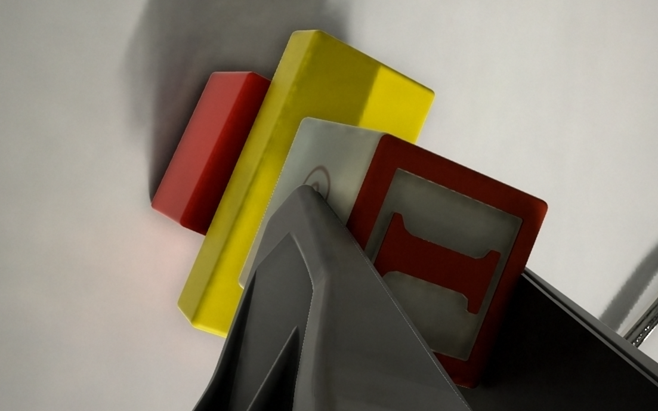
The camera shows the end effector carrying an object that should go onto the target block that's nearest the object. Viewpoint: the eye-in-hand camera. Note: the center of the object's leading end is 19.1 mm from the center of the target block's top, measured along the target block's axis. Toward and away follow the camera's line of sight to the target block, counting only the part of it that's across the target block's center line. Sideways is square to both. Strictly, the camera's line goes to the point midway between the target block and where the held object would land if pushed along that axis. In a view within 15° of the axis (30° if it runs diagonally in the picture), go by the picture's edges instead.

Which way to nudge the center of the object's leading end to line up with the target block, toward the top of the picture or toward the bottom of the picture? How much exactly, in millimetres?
up, 1.7 mm
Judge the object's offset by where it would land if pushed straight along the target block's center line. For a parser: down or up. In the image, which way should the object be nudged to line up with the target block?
up
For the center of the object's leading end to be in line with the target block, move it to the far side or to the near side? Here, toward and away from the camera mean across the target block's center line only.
far side
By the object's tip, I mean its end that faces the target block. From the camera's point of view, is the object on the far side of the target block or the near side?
The near side
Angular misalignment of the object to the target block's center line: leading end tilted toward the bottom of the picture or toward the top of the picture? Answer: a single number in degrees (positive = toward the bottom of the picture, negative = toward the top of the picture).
-1
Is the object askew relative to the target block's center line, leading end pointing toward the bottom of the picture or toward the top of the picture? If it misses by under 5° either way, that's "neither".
neither
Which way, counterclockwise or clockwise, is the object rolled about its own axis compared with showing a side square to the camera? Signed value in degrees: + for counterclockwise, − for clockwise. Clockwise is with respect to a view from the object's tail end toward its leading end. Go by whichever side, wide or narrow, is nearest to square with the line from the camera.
7
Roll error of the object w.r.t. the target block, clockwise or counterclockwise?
counterclockwise
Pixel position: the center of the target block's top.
(320, 204)
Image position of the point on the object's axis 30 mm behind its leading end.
(431, 271)
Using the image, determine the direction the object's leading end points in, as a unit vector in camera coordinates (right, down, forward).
[-0.42, -0.15, 0.90]
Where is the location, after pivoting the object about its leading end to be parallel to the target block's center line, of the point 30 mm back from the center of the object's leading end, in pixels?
(430, 266)
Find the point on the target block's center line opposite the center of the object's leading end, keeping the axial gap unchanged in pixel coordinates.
(360, 222)
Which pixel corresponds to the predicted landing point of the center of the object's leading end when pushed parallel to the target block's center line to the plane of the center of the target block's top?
(306, 208)
